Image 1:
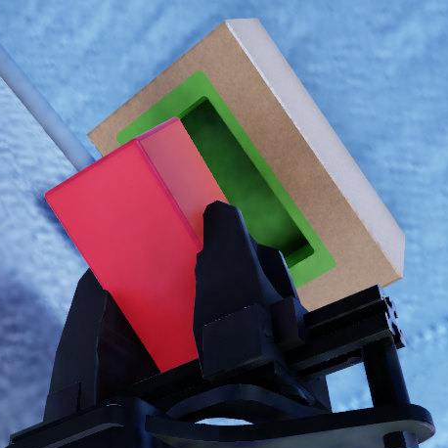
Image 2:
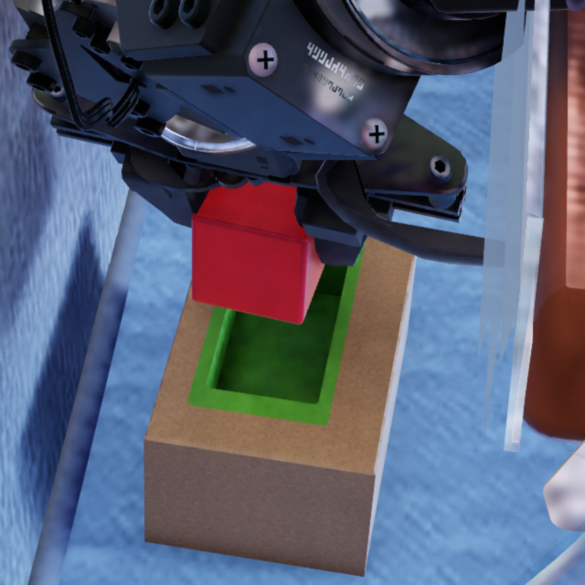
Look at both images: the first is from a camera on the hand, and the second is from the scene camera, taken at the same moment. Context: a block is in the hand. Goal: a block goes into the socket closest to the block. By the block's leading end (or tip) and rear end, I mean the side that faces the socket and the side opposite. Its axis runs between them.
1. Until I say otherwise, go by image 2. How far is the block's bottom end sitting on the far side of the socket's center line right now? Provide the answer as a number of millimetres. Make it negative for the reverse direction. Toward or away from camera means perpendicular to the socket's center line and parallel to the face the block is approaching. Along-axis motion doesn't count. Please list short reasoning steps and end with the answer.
Image 2: leading end at [277, 237], socket at [280, 317]
Image 1: leading end at [191, 233], socket at [224, 199]
Let g be the gap along the axis, d the offset away from image 2's camera, and s the offset to the right in image 2
s ≈ -2.1 mm
In image 2 it looks 21.1 mm out along the axis: 0.71 g + 0.7 d = 21.1
In image 1 it looks 0.1 mm across the axis (down is positive): -1.0 d + 0.04 s = 0.1
Solving: g = 29.9 mm, d = -0.2 mm
Final answer: -0.2
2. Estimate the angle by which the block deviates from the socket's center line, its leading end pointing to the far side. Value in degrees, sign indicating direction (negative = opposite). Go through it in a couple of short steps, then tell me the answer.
If it were straight, the block would be seen about 48° from end-on
It's seen about 47° from end-on
Its rear end leans 48 - 47 = 1° to the near side, so its leading end points to the far side
Final answer: 1
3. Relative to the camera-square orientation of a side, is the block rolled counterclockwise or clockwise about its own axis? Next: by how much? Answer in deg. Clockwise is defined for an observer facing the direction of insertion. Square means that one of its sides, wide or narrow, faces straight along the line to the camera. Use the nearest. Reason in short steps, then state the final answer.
Across its leading end, its midline runs from [223, 225] to [331, 249]
Square to the camera, that would run from [221, 234] to [333, 239]
So it's rolled about 14° clockwise
Final answer: clockwise, 14 deg
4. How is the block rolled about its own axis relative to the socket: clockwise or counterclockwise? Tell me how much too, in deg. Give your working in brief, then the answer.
Across its leading end, its midline runs from [223, 225] to [331, 249]
Matched to the socket, that would run from [222, 229] to [332, 245]
So it's rolled about 6° clockwise
Final answer: clockwise, 6 deg
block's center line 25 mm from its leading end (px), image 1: [160, 267]
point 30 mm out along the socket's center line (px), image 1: [195, 228]
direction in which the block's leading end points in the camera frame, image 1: [0.27, -0.34, 0.90]
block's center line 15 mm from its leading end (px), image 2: [279, 195]
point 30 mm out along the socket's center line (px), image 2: [285, 236]
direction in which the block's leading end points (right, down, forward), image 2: [-0.04, 0.71, 0.71]
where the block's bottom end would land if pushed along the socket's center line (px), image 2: [273, 317]
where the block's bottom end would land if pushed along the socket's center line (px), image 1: [220, 204]
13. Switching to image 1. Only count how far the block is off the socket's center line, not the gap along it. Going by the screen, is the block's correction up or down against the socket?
The correction is up on the screen.
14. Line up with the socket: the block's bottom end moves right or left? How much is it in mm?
right, 1.3 mm
